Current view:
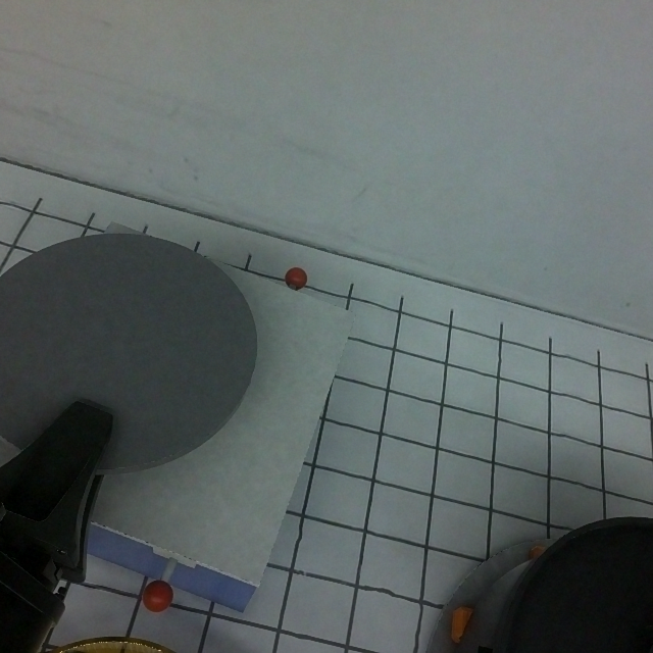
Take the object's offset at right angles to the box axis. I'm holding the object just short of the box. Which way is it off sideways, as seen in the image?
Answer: Left.

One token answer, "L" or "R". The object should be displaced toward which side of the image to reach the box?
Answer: R

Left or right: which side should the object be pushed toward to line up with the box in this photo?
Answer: right

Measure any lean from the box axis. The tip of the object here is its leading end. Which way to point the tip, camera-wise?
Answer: Away from the camera.

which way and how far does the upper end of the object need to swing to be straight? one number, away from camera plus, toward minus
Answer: -4°
